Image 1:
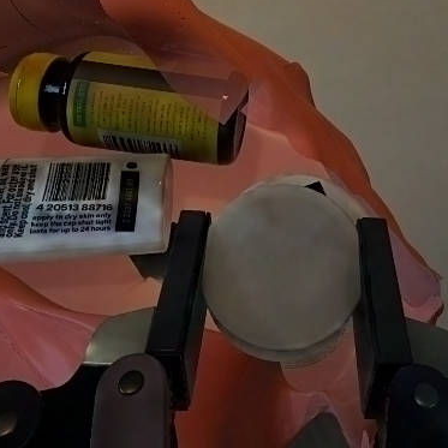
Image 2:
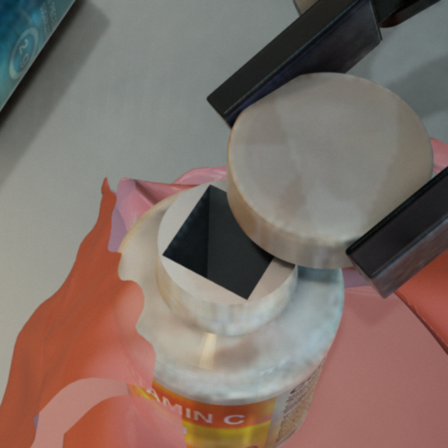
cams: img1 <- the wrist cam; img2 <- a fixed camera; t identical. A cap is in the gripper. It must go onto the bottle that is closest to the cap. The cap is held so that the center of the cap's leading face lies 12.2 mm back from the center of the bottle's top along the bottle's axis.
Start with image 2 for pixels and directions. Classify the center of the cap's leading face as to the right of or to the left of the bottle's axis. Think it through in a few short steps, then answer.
Leading end at (321, 183), bottle at (227, 240)
Gap along the axis ≈ 12.2 mm
Pushed straight on, it lands at (314, 212)
Its miss has a component of 81.6 px right
Scale that way ≈ 4.67 px/mm
Offset = 81.6 / 4.67 = 17.5 mm
Answer: right
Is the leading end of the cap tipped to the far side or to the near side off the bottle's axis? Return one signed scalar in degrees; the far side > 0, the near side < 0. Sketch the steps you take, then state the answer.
If it were straight, the cap would be seen about 32° from end-on
It's seen about 31° from end-on
Its upper end leans 32 - 31 = 1° to the near side, so its leading end points to the far side
Answer: 1
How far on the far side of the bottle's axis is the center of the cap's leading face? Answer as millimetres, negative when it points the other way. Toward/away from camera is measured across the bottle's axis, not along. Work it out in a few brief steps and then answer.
Image 2: leading end at (321, 183), bottle at (227, 240)
Image 1: leading end at (281, 275), bottle at (301, 222)
Let g be the gap along the axis, d the offset away from image 2's camera, and s the offset to the right in image 2
s ≈ 17.5 mm
In image 2 it looks 13.1 mm out along the axis: 0.46 g + 0.88 d - 0.08 s = 13.1
In image 1 it looks -13.9 mm out along the axis: 0.38 g - 0.57 d - 0.73 s = -13.9
Solving: g = 12.2 mm, d = 10.1 mm
Answer: 10.1
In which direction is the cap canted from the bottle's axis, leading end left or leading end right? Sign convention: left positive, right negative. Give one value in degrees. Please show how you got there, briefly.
Leading end at (321, 183)
10 mm back along its center line: (327, 158)
If it were straight, that would be at (327, 158)
The difference has a component of 0.2 px left
At about 5.21 px/mm, that's 0.2 / 5.21 = 0.0 mm
Its upper end leans asin(0.0 / 10) = 0° that way
Answer: 0
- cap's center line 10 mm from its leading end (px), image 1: (282, 262)
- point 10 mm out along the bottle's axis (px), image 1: (303, 208)
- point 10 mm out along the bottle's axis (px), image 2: (229, 218)
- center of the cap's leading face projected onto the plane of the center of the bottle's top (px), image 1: (280, 288)
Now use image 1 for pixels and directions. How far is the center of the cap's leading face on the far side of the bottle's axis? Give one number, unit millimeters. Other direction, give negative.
-19.9
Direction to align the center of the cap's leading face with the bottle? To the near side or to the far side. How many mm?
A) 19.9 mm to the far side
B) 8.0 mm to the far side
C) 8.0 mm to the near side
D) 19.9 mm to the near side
A
